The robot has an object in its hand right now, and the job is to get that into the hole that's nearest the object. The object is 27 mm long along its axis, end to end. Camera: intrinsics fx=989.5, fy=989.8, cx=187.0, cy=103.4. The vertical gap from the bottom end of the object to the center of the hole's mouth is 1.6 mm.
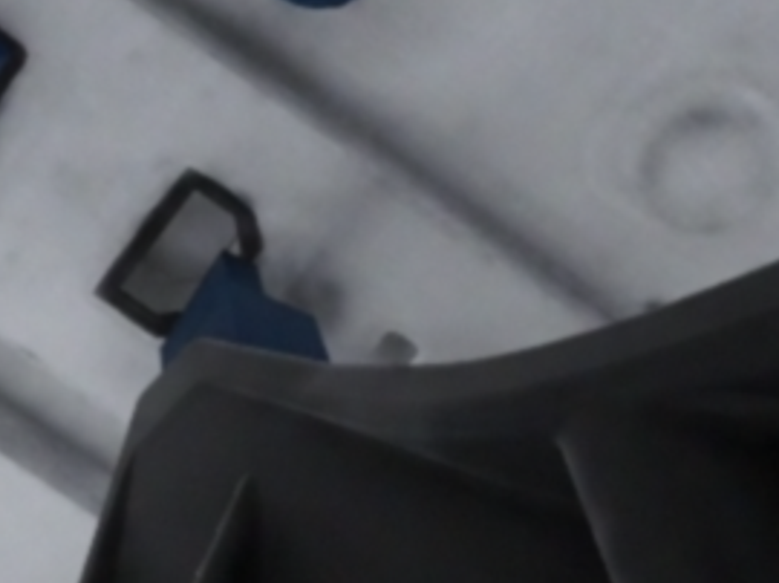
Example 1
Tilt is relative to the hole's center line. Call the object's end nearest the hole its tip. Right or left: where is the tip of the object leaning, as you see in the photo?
left
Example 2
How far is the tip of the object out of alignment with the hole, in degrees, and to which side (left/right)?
13 degrees, left
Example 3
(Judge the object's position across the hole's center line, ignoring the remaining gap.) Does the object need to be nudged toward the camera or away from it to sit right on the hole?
Toward it
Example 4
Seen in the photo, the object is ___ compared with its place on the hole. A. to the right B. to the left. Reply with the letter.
A
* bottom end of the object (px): (216, 311)
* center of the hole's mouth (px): (186, 261)
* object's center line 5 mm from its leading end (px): (220, 334)
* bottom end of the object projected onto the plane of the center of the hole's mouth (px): (218, 305)
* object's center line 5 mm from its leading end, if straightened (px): (211, 331)
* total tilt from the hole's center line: 13°
